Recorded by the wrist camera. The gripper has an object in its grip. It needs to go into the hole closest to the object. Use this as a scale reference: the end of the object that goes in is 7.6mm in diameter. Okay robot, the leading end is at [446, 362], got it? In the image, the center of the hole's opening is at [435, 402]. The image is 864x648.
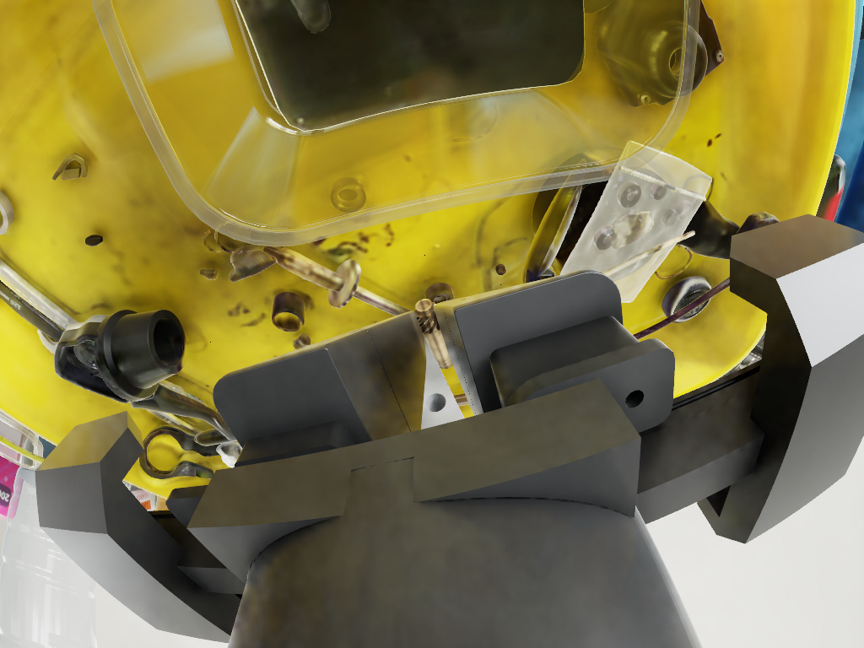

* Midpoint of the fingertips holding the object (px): [431, 316]
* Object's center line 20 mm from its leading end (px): [433, 329]
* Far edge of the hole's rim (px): [432, 394]
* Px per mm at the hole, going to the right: 2.5
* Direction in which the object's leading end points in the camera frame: [0.25, 0.65, 0.71]
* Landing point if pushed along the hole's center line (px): [451, 376]

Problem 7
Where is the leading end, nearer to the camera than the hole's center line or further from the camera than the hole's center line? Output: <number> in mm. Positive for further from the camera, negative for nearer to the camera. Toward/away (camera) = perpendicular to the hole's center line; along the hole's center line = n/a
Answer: 8.7

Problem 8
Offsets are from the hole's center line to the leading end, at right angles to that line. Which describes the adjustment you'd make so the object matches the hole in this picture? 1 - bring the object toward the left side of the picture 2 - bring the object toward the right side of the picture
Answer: 1

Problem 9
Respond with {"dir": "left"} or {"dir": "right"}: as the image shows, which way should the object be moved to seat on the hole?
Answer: {"dir": "left"}

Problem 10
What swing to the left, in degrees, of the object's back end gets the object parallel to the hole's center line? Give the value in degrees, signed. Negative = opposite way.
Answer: 0

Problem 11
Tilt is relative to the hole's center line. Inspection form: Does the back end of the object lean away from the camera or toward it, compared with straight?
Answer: The back end leans 4° away from the camera.

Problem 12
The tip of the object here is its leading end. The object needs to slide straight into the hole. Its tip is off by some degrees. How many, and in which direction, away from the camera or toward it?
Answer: 4 degrees, toward the camera.
